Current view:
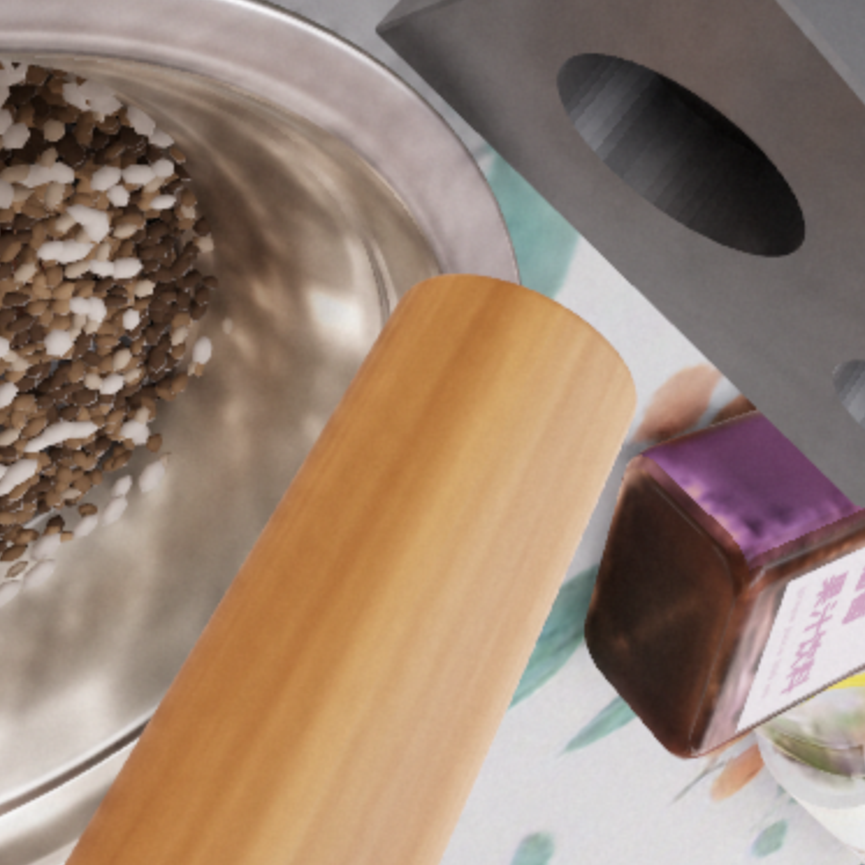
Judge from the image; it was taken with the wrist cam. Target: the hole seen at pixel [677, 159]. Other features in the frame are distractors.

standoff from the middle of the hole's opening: 20.1 mm
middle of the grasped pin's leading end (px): [519, 354]

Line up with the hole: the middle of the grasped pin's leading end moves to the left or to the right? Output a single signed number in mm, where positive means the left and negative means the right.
-0.7
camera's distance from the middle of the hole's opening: 13.1 cm

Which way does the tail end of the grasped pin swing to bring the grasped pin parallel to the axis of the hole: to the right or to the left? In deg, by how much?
9° left
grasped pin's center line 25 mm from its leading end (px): [411, 565]
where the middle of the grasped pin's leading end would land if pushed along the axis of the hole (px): [631, 209]

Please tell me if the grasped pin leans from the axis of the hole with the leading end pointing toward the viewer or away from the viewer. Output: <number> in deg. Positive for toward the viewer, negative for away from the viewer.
-19

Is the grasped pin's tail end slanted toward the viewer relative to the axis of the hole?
yes

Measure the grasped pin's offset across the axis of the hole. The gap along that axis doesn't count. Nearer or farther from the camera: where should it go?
nearer

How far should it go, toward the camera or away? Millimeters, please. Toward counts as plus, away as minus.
+18.7 mm
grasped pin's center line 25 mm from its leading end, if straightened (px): [363, 556]
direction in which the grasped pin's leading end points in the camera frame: [0.34, -0.72, 0.61]
